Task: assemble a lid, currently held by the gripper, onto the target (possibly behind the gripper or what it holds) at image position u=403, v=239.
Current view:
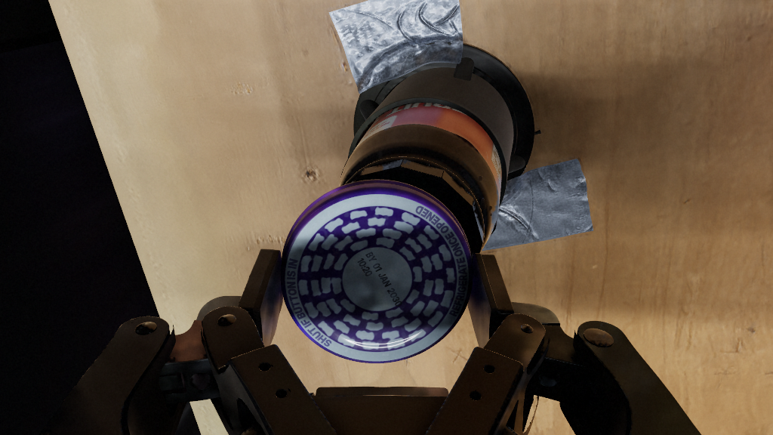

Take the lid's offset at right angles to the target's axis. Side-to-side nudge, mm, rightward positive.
5.1 mm
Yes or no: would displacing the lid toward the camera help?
Yes
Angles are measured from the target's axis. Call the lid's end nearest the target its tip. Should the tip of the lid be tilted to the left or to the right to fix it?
The tip should be tilted to the right.
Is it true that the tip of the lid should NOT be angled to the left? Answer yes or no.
yes
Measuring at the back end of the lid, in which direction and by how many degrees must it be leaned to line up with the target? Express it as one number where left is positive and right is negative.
+10°
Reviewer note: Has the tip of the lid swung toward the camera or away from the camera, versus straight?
The tip has swung 11° away from the camera.
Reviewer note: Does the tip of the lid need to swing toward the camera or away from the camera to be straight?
The tip needs to swing 11° toward the camera.
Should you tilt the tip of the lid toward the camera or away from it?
toward
